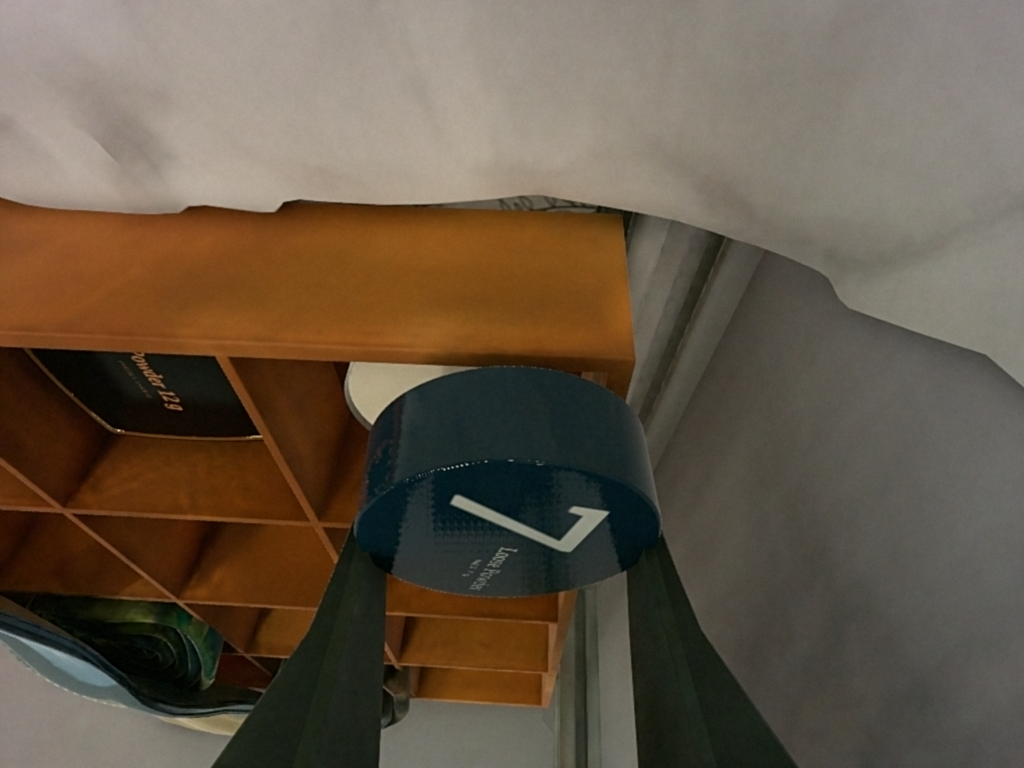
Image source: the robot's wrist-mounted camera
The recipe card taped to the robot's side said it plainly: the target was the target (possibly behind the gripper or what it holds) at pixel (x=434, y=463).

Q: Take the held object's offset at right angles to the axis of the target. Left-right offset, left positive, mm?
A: -17 mm
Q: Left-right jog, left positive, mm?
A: 17 mm
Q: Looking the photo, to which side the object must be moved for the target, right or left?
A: Left
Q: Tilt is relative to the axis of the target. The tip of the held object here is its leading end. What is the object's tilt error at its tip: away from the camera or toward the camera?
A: The tip is off by 2° away from the camera.
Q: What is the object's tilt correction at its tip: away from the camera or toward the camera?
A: The tip needs 2° toward the camera.
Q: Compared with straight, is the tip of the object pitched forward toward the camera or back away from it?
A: The tip is pitched back away from the camera.
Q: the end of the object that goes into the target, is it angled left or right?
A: left
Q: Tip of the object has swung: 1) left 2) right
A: 1
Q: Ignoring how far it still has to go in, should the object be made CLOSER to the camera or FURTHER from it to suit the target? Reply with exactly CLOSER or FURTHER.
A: FURTHER
